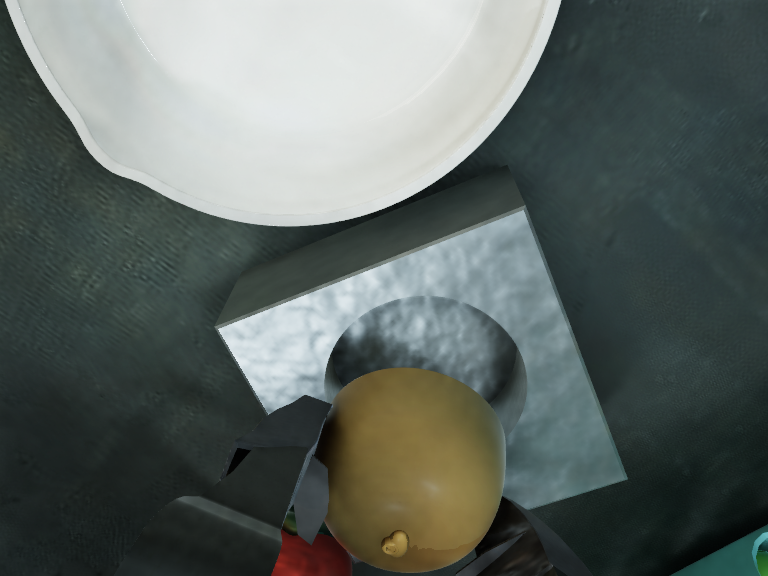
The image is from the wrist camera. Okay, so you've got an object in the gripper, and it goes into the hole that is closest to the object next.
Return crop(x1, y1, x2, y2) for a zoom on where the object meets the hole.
crop(190, 106, 660, 576)
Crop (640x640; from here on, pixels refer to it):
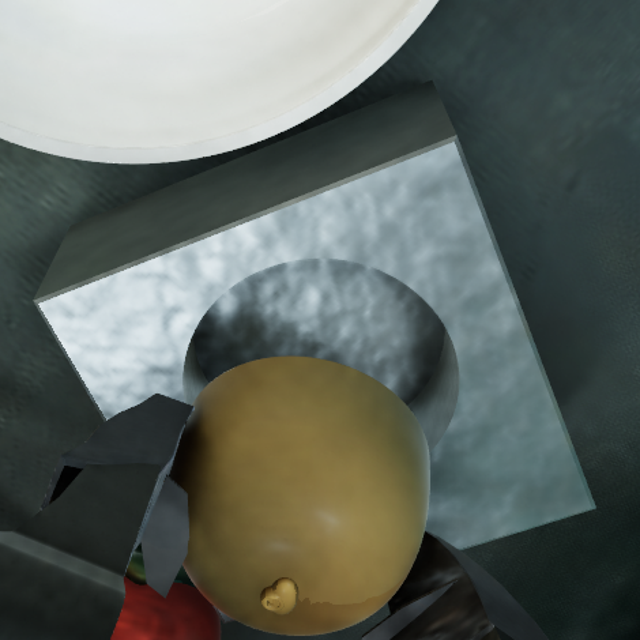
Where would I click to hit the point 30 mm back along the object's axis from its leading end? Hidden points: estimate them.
[282, 585]
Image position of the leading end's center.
[302, 449]
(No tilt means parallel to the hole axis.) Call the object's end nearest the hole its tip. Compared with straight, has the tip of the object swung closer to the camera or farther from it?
closer
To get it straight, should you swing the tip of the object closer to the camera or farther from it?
farther
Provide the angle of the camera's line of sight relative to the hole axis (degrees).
32°
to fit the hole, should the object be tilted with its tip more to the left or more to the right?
left
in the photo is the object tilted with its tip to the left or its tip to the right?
right
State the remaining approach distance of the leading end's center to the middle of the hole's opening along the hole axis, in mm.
6.5 mm
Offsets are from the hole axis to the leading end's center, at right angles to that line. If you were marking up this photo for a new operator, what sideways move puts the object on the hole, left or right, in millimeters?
Right, 3.2 mm
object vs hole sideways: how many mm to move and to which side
3.2 mm, right
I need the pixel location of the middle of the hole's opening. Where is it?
[318, 385]
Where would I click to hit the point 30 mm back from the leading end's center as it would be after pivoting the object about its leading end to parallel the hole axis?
[303, 563]
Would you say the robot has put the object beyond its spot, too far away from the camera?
Yes
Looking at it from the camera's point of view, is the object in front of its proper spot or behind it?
behind
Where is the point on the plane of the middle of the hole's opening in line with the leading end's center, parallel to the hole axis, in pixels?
[302, 429]
